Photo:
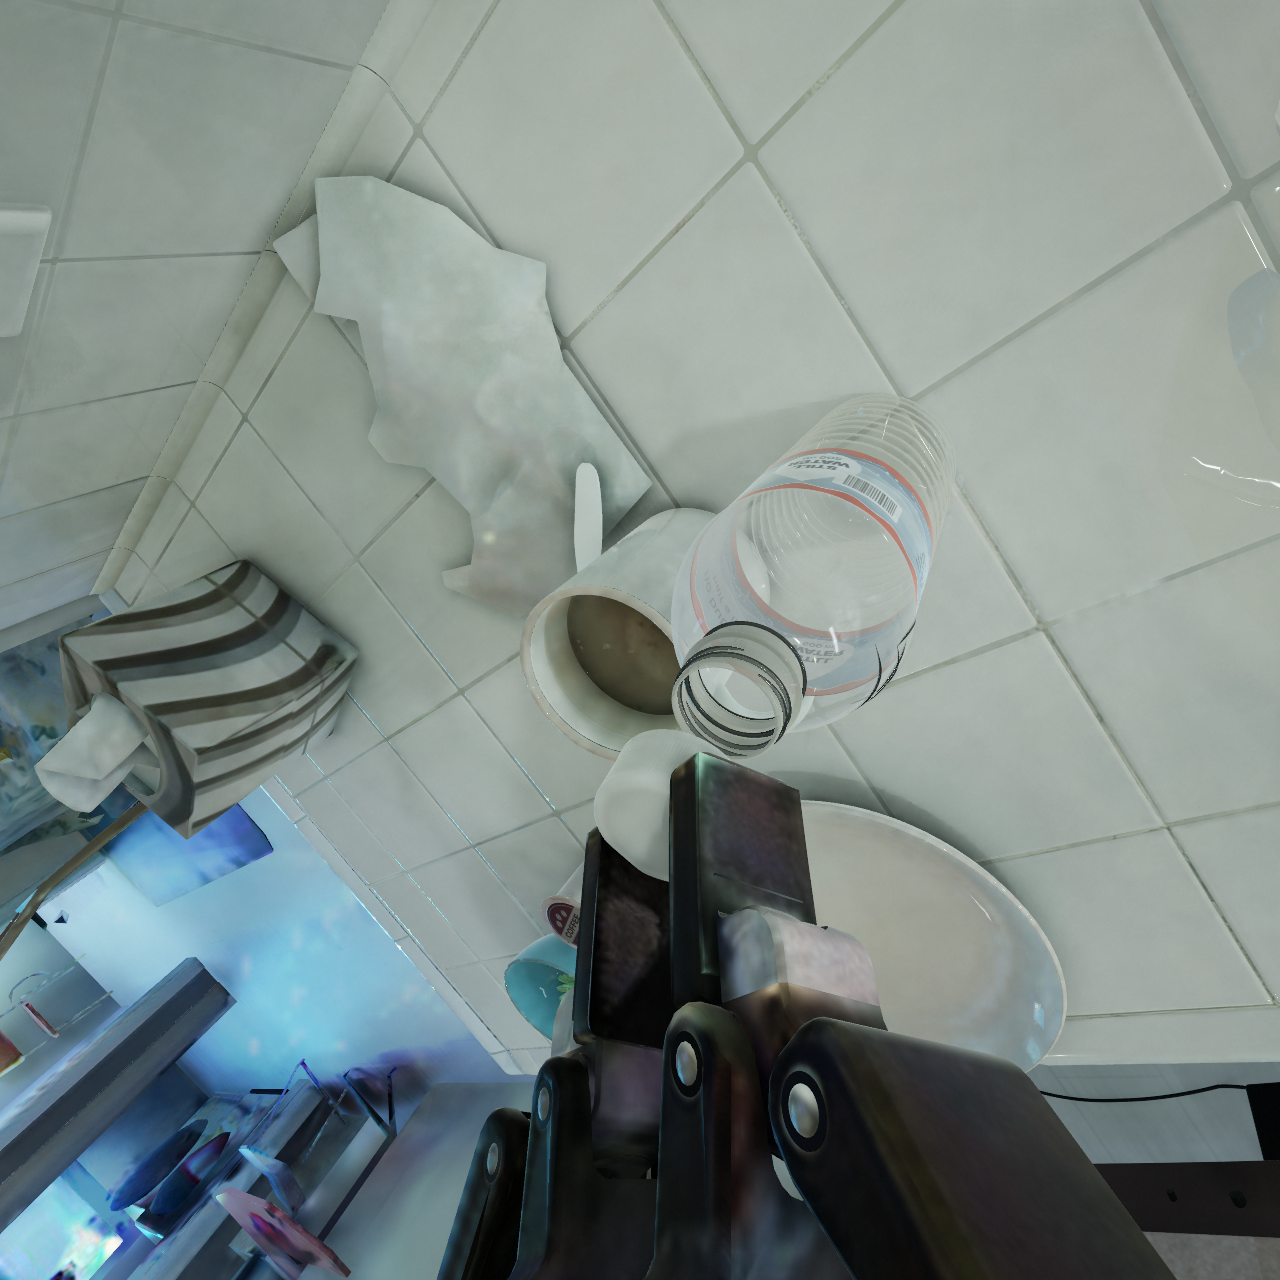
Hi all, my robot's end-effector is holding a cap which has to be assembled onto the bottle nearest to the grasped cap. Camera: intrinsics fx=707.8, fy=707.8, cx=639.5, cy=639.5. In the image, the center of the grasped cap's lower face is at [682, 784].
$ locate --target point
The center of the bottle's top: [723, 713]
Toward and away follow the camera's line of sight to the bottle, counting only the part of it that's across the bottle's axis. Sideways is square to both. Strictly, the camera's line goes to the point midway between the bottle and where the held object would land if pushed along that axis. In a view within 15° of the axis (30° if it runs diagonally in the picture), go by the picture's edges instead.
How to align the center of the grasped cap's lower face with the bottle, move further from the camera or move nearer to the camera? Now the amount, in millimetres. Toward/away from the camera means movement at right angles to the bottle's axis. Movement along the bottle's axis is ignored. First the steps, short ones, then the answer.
Leading end at [682, 784], bottle at [723, 713]
Gap along the axis ≈ 21.6 mm
Pushed straight on, it lands at [721, 720]
Its miss has a component of 6.9 px further from the camera
Scale that way ≈ 3.67 px/mm
Offset = 6.9 / 3.67 = 1.9 mm
So: nearer, 1.9 mm
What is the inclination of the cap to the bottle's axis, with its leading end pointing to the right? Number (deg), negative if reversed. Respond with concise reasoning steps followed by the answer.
Leading end at [682, 784]
10 mm back along its center line: [662, 822]
If it were straight, that would be at [660, 819]
The difference has a component of 3.2 px to the right
At about 5.78 px/mm, that's 3.2 / 5.78 = 0.6 mm
Its tail end leans asin(0.6 / 10) = 3° that way, so its leading end points to the left
So: -3
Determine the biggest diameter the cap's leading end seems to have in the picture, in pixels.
140 px
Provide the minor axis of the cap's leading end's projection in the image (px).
95 px
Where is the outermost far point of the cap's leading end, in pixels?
[658, 822]
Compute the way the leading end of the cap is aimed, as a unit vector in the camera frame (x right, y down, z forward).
[0.39, -0.51, 0.77]
